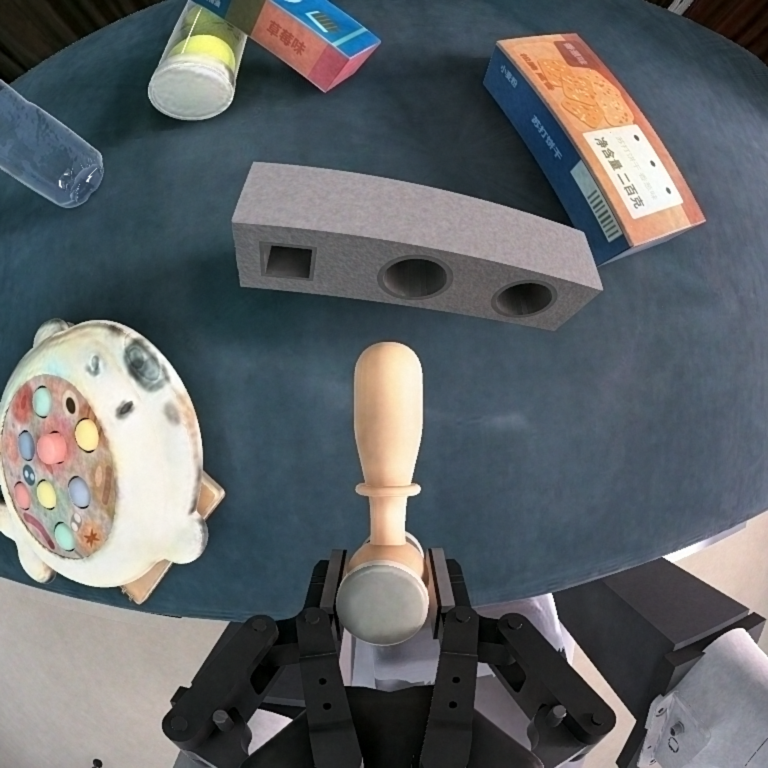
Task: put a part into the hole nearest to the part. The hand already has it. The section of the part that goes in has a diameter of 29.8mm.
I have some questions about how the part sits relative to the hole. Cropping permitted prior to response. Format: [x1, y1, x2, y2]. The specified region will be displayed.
[200, 150, 660, 610]
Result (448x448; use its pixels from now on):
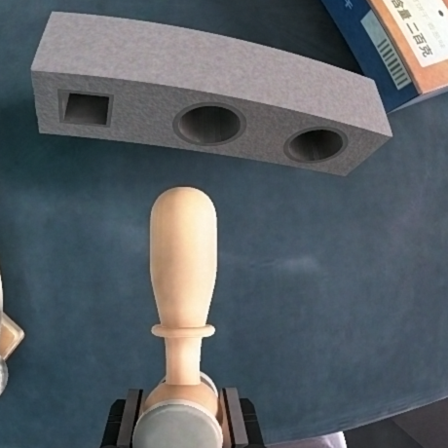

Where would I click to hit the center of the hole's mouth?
(209, 125)

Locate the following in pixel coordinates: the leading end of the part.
(183, 188)

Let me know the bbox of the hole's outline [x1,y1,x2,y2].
[178, 106, 240, 143]

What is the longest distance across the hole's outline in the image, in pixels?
62 px

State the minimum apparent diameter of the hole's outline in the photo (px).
37 px

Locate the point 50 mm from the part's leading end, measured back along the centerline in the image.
(183, 298)

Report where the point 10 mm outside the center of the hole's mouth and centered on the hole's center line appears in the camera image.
(210, 142)

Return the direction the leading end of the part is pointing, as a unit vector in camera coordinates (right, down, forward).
[0.00, -0.98, 0.17]

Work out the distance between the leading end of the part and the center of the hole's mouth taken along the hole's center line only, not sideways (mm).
31.8 mm

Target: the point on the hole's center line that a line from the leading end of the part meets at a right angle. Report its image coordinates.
(211, 182)

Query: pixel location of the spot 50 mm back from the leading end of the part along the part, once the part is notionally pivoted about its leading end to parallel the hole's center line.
(182, 296)

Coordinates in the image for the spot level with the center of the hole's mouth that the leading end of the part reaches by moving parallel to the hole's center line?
(184, 133)

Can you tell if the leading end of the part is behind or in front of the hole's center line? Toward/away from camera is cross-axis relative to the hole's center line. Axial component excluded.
Behind

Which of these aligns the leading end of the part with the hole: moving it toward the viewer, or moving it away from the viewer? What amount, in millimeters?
Toward, 6.0 mm

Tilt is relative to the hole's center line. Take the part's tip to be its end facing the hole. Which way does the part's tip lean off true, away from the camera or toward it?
Toward

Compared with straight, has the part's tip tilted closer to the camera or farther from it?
Closer to the camera.

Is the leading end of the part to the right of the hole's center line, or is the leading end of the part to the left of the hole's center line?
Left

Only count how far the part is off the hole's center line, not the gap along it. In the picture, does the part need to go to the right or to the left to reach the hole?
It needs to go to the right.

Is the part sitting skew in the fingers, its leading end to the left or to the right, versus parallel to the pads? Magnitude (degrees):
Right, 1°

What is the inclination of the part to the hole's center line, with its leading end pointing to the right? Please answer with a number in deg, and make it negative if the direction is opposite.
0
